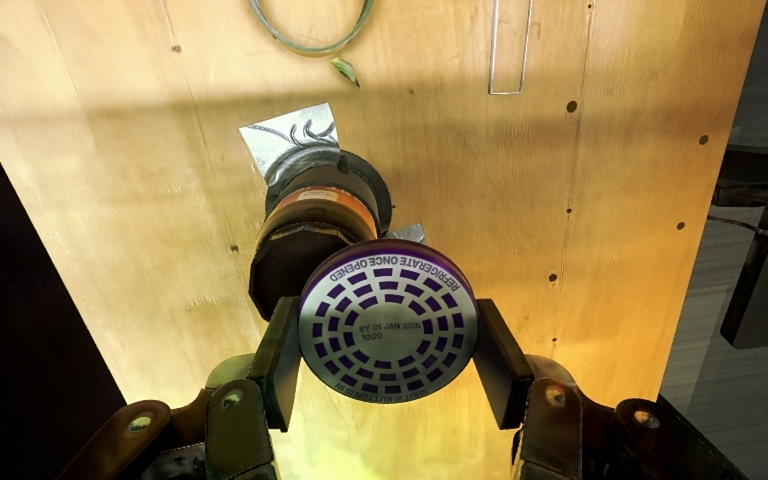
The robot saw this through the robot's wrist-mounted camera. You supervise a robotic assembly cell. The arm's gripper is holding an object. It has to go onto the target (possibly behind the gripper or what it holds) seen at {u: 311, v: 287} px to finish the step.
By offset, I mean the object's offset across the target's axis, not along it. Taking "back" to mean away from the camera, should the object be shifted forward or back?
back
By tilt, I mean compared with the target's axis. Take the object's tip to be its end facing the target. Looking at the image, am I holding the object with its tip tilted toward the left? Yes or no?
No
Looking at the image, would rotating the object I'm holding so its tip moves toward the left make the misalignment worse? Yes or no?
No
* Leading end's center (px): [387, 320]
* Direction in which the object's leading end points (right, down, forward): [-0.02, -0.37, 0.93]
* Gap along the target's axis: 3.99 cm
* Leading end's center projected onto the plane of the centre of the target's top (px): [379, 272]
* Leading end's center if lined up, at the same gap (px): [300, 340]
